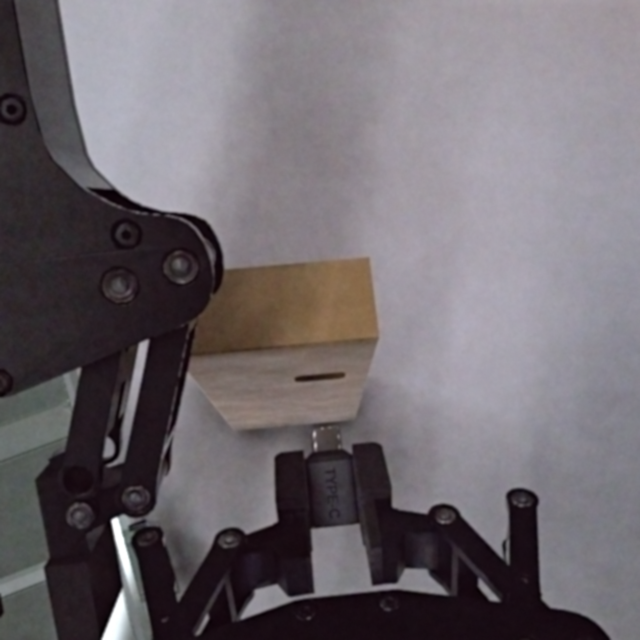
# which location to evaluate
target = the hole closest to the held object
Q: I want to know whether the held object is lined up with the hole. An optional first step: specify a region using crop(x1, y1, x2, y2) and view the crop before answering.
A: crop(190, 320, 450, 580)
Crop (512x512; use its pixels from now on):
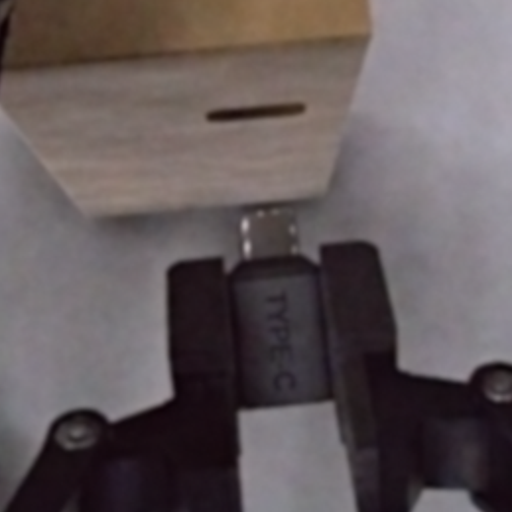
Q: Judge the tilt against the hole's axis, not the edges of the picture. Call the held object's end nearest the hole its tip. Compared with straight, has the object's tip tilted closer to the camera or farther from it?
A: Farther from the camera.
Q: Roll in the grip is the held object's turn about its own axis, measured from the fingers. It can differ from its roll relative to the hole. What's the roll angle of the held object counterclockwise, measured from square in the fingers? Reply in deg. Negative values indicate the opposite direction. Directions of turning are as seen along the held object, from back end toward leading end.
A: 0
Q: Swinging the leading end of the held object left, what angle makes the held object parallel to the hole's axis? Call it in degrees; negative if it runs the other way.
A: -1
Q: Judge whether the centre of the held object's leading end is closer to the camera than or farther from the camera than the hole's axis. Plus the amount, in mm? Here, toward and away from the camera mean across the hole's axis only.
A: 2 mm closer
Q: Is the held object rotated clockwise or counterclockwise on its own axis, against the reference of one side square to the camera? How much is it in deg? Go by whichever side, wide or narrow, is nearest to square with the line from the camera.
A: 1° clockwise
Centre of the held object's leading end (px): (266, 211)
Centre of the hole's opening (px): (256, 113)
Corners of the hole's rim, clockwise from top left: (204, 110), (307, 101), (305, 115), (206, 123)
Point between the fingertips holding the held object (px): (275, 305)
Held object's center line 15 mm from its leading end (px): (277, 321)
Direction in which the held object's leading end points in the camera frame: [-0.10, -0.93, 0.35]
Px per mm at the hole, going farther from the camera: 1.6
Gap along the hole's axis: 15 mm
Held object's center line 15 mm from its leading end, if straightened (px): (276, 322)
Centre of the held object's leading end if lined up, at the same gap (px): (265, 214)
